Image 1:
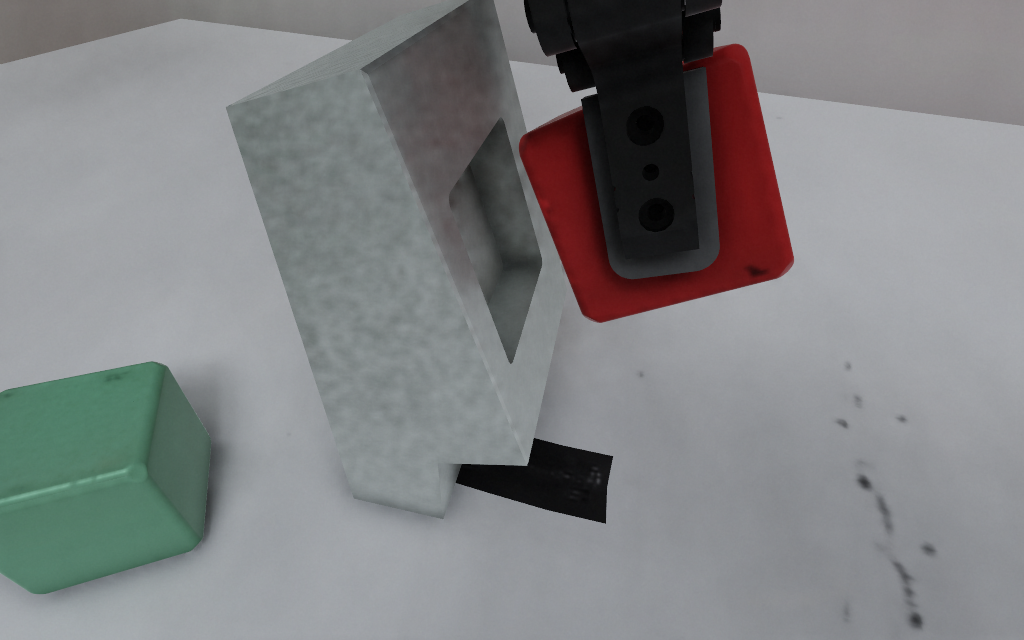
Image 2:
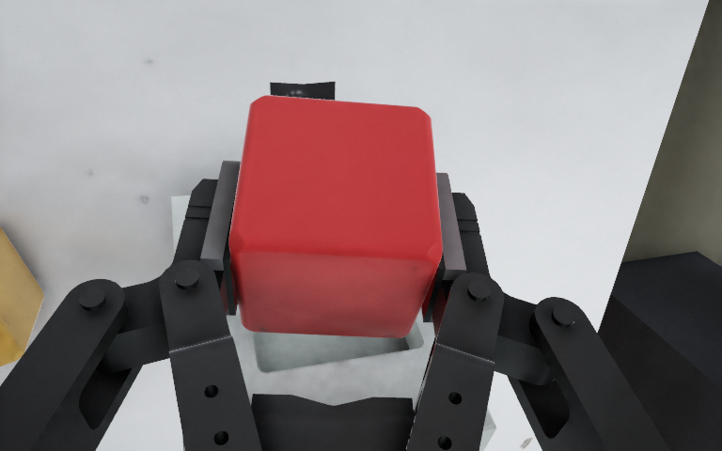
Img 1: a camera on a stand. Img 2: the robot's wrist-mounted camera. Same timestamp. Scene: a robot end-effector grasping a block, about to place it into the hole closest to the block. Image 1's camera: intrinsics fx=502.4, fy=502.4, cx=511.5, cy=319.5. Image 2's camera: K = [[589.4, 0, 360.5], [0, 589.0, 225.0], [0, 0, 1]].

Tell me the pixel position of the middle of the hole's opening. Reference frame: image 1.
[506, 237]
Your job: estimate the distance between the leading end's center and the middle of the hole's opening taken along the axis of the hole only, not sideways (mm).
19 mm
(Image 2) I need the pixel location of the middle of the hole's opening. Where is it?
[327, 293]
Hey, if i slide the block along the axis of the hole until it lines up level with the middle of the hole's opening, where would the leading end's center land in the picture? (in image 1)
[504, 223]
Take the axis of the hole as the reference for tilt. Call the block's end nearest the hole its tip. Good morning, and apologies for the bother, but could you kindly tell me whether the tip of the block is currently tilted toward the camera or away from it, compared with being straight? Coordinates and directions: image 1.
Away
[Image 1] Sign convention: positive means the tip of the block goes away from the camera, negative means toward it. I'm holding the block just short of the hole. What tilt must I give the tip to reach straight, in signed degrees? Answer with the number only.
-2.3
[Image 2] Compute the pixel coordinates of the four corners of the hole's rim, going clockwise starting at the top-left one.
[239, 245], [381, 230], [426, 347], [258, 374]
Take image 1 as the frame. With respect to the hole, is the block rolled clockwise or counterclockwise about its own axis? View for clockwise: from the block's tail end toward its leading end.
clockwise
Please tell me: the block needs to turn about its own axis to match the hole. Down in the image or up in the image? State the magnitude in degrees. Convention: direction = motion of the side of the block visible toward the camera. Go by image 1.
down, 13.5 degrees
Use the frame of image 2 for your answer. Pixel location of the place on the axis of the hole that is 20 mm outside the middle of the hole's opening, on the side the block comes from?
[332, 253]
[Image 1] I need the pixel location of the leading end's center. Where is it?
[567, 214]
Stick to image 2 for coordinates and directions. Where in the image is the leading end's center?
[329, 265]
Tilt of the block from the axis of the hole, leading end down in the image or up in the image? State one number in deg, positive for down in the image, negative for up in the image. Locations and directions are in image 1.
10.8
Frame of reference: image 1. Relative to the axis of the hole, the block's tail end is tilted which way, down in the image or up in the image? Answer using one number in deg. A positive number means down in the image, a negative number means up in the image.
-10.8
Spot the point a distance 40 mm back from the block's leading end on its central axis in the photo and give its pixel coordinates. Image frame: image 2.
[338, 185]
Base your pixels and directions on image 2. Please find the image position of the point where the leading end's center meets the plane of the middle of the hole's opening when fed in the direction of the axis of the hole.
[325, 302]
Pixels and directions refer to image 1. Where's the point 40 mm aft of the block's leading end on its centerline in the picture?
[722, 159]
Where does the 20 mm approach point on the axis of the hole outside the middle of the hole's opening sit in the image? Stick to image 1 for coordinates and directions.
[575, 228]
